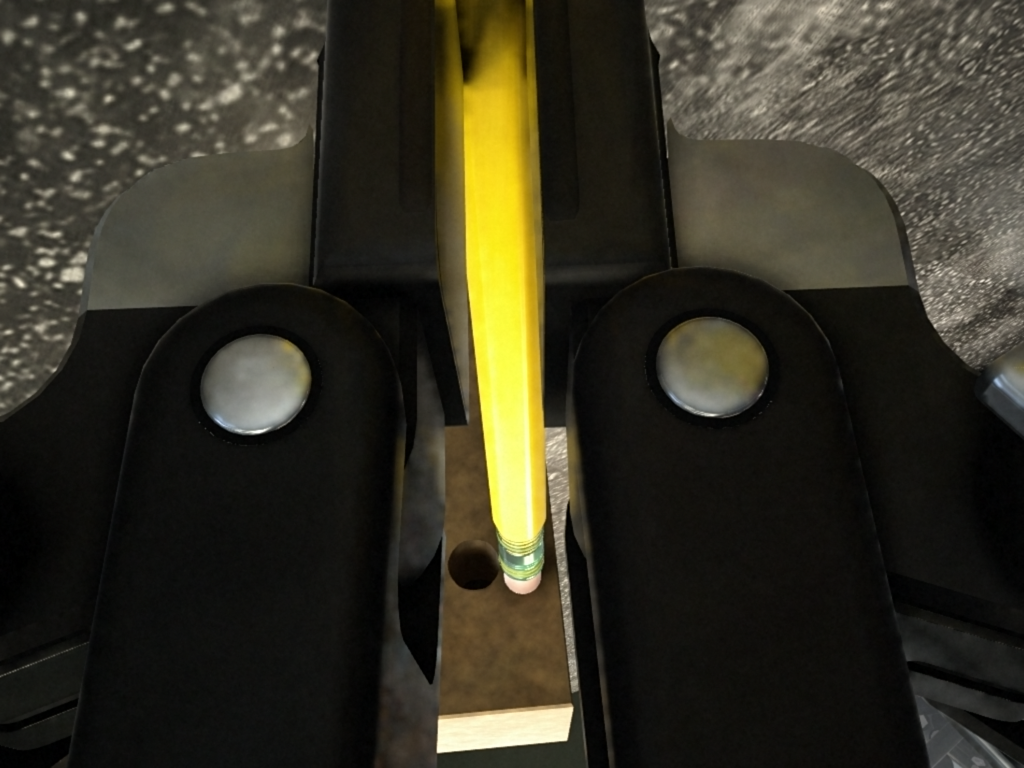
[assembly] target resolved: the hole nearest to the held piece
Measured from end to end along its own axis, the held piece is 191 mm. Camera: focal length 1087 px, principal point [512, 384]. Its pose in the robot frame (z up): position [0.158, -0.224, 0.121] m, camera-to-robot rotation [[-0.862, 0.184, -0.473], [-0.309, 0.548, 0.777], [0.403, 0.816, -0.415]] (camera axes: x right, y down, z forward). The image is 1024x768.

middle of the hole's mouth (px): [473, 564]
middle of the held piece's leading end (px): [522, 577]
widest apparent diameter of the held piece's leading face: 36 px
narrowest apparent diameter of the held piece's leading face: 34 px
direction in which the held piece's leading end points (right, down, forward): [0.03, 0.52, 0.85]
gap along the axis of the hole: 1.5 mm
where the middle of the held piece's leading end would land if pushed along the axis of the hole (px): [522, 580]
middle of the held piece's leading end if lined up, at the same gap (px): [473, 562]
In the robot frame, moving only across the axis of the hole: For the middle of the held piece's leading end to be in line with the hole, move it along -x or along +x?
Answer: +x
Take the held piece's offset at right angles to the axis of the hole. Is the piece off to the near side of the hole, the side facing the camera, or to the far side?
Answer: near
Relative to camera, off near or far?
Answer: Near
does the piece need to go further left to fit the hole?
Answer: yes
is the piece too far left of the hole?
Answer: no
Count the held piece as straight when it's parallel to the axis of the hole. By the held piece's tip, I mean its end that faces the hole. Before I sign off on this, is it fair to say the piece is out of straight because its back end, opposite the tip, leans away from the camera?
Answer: Yes
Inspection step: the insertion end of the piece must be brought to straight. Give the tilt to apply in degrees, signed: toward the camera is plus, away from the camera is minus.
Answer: -5°
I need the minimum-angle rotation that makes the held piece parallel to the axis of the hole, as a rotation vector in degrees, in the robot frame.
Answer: [-4, -2, 1]
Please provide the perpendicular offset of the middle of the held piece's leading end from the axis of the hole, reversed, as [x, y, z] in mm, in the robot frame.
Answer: [6.2, 2.3, -6.0]
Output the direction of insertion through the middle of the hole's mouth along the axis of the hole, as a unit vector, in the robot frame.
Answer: [-0.35, 0.94, 0.00]
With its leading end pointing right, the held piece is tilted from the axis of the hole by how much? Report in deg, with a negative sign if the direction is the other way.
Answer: 0
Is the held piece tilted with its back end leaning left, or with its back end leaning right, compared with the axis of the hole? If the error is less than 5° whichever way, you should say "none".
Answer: none
